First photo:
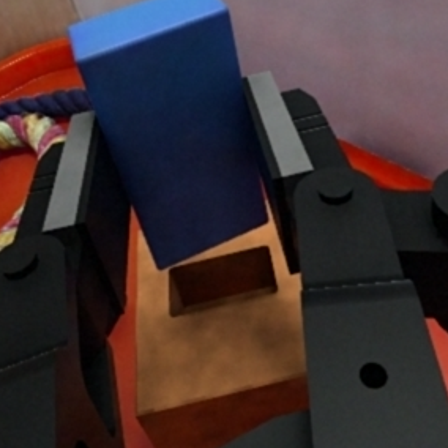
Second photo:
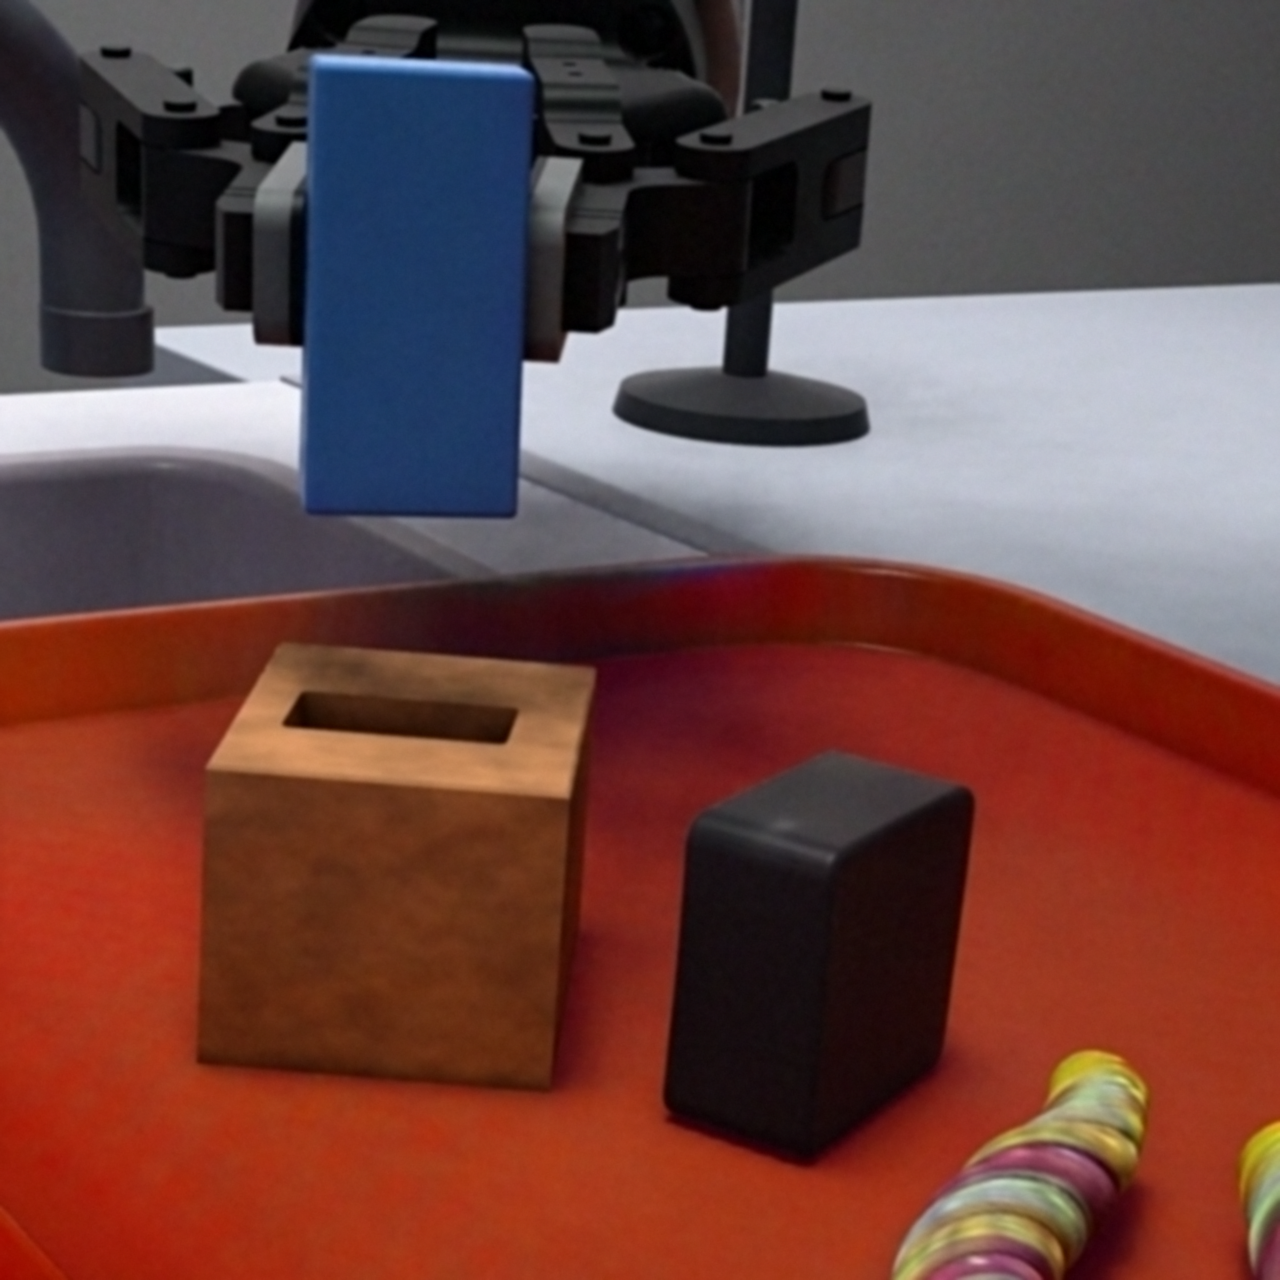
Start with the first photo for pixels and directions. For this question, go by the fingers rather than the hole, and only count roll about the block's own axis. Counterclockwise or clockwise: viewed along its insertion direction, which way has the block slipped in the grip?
It has slipped counterclockwise in the grip.
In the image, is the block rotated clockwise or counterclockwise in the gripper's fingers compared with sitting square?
counterclockwise
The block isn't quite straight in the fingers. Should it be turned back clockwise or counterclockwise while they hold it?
It should be turned back clockwise, 13.4 degrees.
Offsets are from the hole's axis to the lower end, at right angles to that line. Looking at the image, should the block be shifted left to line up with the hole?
Yes
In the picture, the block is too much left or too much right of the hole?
Too much right
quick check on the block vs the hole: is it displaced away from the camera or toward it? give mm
toward the camera, 5.6 mm
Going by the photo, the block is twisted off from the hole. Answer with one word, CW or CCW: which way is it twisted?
CCW
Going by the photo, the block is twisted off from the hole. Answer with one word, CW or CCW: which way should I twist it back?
CW
